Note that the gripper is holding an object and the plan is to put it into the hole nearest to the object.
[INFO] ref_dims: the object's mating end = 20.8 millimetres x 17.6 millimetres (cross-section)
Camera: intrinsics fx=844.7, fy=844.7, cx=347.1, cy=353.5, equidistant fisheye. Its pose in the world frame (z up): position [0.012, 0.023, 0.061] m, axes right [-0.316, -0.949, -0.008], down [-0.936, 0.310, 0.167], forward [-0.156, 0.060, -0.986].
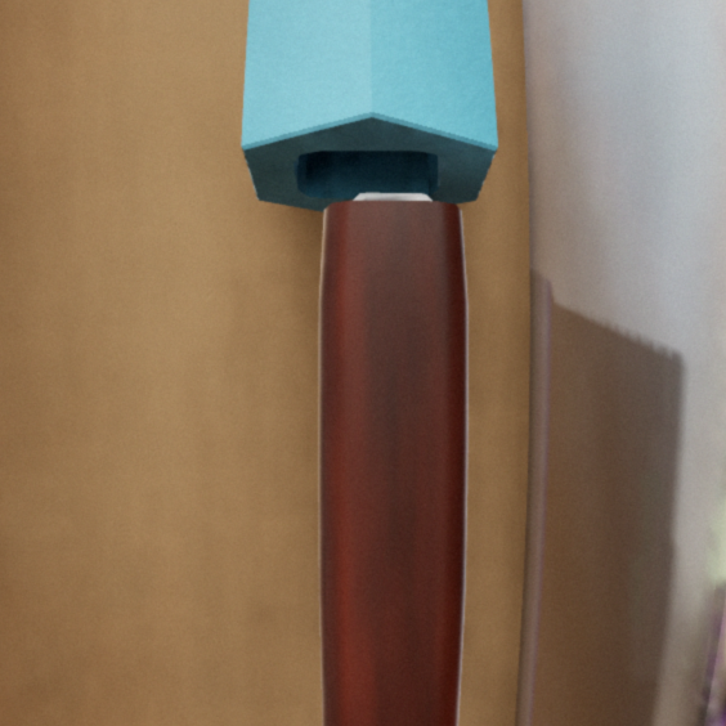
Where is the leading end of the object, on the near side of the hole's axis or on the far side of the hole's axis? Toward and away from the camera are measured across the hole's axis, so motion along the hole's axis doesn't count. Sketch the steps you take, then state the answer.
Leading end at [392, 201], hole at [368, 176]
Gap along the axis ≈ 7.4 mm
Pushed straight in, it lands at [391, 156]
Its miss has a component of 19.2 px to the near side
Scale that way ≈ 2.42 px/mm
Offset = 19.2 / 2.42 = 7.9 mm
Final answer: Near side
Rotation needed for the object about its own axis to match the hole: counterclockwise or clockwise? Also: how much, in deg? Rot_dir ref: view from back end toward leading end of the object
Clockwise, 1 deg
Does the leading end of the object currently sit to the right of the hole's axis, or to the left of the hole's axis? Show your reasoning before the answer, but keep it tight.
Leading end at [392, 201], hole at [368, 176]
Gap along the axis ≈ 7.4 mm
Pushed straight in, it lands at [391, 156]
Its miss has a component of 22.8 px right
Scale that way ≈ 6.32 px/mm
Offset = 22.8 / 6.32 = 3.6 mm
Final answer: Right
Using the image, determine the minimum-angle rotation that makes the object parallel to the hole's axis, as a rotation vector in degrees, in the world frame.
[0, 0, 1]
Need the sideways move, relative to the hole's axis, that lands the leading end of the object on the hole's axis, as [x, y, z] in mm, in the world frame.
[-1.5, 4.0, -7.6]
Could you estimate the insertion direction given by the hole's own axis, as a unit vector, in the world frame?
[0.89, -0.30, -0.34]
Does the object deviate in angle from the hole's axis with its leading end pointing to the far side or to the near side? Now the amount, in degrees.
0 deg
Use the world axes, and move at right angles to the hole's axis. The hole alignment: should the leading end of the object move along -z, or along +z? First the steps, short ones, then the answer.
Move right ≈ -3.6 mm, along [-0.30, -0.95, 0.03]
Move to the far side ≈ 7.9 mm, along [-0.33, 0.07, -0.94]
z: -3.6 × 0.03 + 7.9 × -0.94 = -7.5 mm
Final answer: -z
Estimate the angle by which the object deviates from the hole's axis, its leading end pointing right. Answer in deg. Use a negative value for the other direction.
1
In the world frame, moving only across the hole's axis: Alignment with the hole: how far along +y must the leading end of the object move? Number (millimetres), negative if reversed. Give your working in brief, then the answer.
Move right ≈ -3.6 mm, along [-0.30, -0.95, 0.03]
Move to the far side ≈ 7.9 mm, along [-0.33, 0.07, -0.94]
y: -3.6 × -0.95 + 7.9 × 0.07 = 4.0 mm
Final answer: 4.0
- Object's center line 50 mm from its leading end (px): [391, 539]
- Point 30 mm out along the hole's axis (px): [369, 358]
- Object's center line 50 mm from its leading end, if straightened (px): [394, 539]
